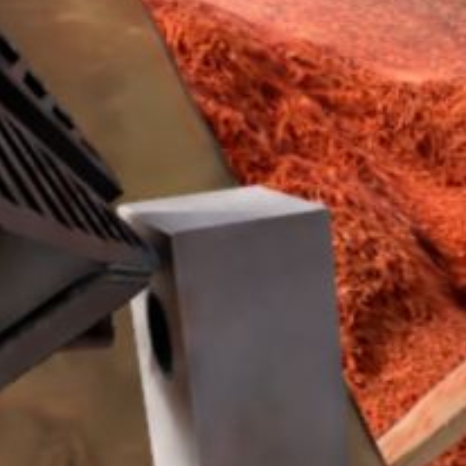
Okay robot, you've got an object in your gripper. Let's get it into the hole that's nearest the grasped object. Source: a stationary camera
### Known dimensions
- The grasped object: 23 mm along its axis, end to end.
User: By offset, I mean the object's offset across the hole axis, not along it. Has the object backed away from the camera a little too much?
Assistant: Yes

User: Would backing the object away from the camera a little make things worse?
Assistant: Yes

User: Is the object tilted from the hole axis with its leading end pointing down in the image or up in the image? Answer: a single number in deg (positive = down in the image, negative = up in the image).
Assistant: 5

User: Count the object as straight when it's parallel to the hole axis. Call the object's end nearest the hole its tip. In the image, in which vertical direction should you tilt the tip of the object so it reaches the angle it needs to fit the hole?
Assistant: Up
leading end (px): (109, 326)
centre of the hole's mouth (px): (159, 333)
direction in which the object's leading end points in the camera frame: [0.86, -0.11, 0.50]
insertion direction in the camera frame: [0.89, -0.21, 0.40]
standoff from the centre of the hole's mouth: 4 mm
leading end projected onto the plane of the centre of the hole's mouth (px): (140, 320)
